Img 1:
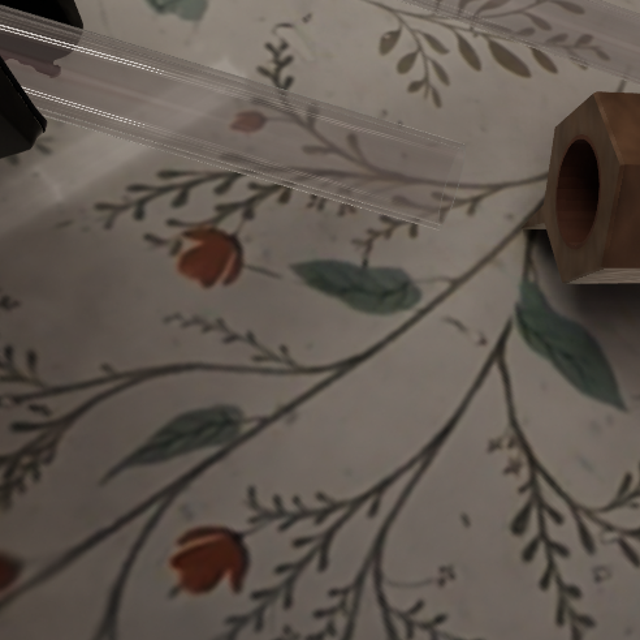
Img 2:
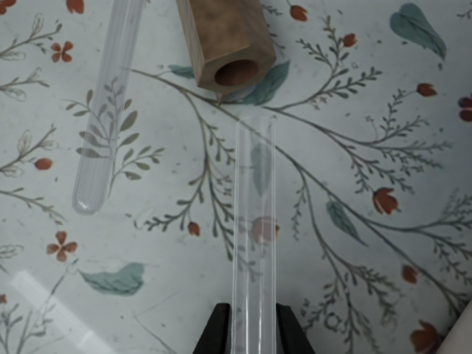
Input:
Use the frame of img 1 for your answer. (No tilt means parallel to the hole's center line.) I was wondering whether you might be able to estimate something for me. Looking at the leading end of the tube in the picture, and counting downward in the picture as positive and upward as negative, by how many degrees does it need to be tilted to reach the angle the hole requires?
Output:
-15°

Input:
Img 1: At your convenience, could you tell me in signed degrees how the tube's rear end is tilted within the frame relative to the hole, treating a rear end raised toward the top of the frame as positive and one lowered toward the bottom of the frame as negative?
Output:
+15°

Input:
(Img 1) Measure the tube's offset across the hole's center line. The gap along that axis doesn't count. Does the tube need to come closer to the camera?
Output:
No.

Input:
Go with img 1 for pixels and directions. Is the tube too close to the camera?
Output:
Yes.

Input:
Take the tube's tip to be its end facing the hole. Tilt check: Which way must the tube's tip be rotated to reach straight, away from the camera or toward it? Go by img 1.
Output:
The tip must be rotated 6° away from the camera.

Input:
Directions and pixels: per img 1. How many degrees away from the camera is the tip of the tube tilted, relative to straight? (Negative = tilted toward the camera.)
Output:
-6°
